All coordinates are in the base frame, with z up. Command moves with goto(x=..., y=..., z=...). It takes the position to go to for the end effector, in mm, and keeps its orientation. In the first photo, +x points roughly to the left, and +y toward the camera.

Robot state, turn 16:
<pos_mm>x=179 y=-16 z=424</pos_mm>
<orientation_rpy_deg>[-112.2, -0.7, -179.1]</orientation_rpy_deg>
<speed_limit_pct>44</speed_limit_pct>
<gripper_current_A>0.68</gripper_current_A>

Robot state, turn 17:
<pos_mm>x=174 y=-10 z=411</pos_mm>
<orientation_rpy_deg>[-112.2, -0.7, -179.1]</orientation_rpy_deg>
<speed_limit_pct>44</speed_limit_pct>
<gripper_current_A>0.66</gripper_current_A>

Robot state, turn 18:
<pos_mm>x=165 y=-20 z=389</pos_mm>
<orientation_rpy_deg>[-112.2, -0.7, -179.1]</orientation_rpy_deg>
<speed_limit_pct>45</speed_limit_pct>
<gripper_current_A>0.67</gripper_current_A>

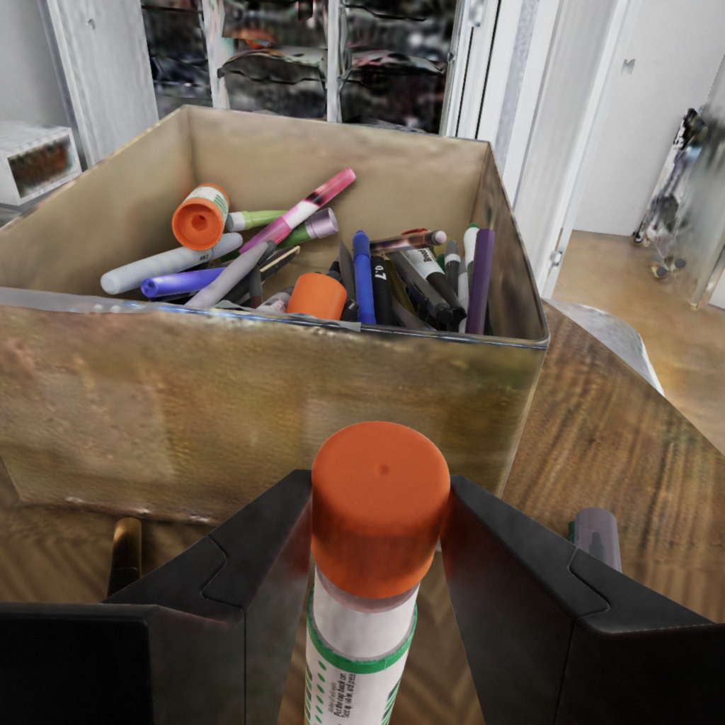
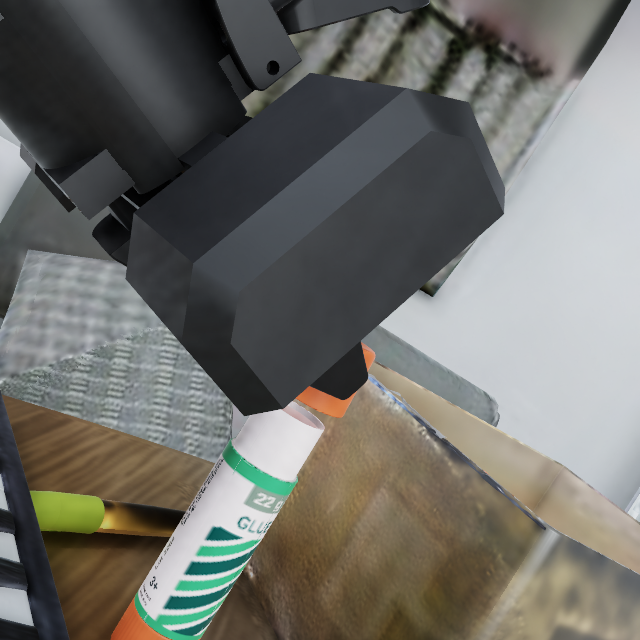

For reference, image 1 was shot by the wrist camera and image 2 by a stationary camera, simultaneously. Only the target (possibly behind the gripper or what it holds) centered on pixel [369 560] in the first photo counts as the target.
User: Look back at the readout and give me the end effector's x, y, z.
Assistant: x=165 y=-20 z=389

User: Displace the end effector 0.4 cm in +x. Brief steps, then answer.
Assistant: Now at x=165 y=-20 z=389
Move by x=4 y=0 z=0
x: 165 + 4 = 169
y: -20 + 0 = -20
z: 389 + 0 = 389
Answer: goto(x=169, y=-20, z=389)

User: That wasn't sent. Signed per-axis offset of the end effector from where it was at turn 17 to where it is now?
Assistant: x=-9 y=-10 z=-22

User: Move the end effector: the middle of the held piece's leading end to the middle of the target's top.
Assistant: goto(x=165, y=-18, z=383)
